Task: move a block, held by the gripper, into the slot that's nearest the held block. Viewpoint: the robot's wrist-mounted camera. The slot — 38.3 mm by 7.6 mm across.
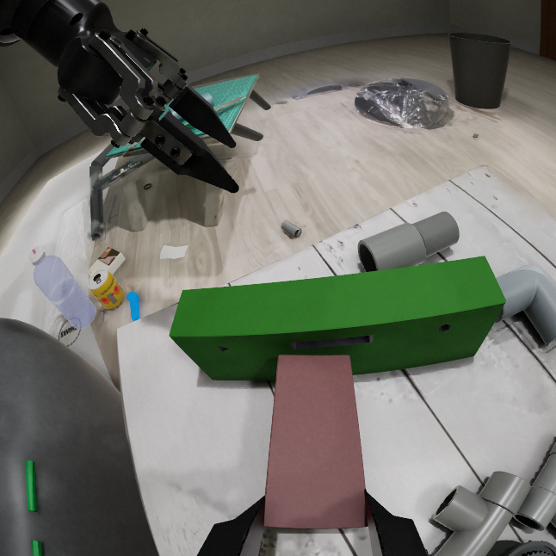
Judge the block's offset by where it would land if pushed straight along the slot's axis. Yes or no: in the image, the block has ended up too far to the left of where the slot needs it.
Yes

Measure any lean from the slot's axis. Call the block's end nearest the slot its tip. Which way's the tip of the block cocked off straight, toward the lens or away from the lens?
Away

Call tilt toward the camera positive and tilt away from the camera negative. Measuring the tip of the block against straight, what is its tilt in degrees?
-5°

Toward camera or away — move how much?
4.9 mm toward the camera.

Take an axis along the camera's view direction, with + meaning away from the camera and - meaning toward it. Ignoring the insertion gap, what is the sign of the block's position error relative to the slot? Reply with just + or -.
+

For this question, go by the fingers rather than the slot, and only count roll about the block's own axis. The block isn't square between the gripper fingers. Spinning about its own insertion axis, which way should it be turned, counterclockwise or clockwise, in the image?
counterclockwise

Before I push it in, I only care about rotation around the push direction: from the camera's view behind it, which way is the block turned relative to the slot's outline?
Clockwise
